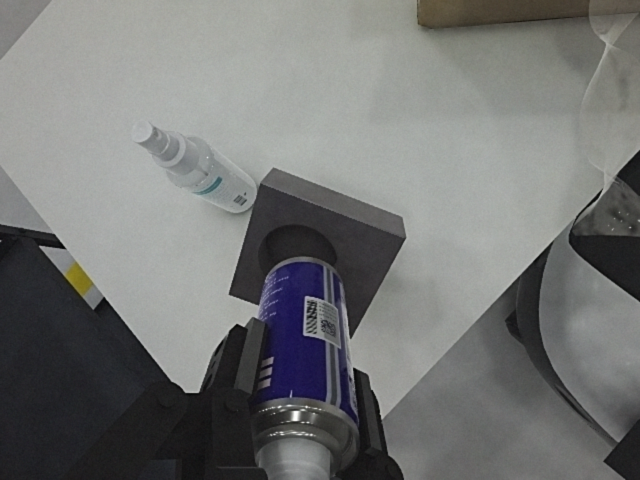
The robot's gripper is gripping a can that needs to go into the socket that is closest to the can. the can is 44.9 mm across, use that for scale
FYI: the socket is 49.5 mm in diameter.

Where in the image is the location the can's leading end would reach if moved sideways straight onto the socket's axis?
(289, 282)
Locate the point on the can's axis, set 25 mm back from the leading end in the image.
(302, 319)
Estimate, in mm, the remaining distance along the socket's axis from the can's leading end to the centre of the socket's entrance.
23.3 mm
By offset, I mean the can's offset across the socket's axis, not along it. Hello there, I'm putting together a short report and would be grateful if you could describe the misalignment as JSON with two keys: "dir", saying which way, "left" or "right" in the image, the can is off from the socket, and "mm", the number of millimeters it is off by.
{"dir": "right", "mm": 8.7}
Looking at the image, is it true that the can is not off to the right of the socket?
No
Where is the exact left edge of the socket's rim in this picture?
(258, 248)
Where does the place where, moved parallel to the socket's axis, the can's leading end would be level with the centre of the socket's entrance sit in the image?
(309, 268)
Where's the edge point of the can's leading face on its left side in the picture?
(265, 280)
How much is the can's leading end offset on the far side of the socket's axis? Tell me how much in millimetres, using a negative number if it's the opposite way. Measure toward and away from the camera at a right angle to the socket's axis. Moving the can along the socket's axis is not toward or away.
2.1
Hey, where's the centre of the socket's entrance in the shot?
(297, 261)
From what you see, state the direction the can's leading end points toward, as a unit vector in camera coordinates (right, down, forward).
[-0.01, -0.48, 0.88]
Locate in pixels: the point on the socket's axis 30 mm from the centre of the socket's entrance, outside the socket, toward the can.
(287, 289)
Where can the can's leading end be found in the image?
(303, 289)
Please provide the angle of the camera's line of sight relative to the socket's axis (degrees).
32
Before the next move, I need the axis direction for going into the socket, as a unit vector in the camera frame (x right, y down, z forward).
[0.12, -0.46, 0.88]
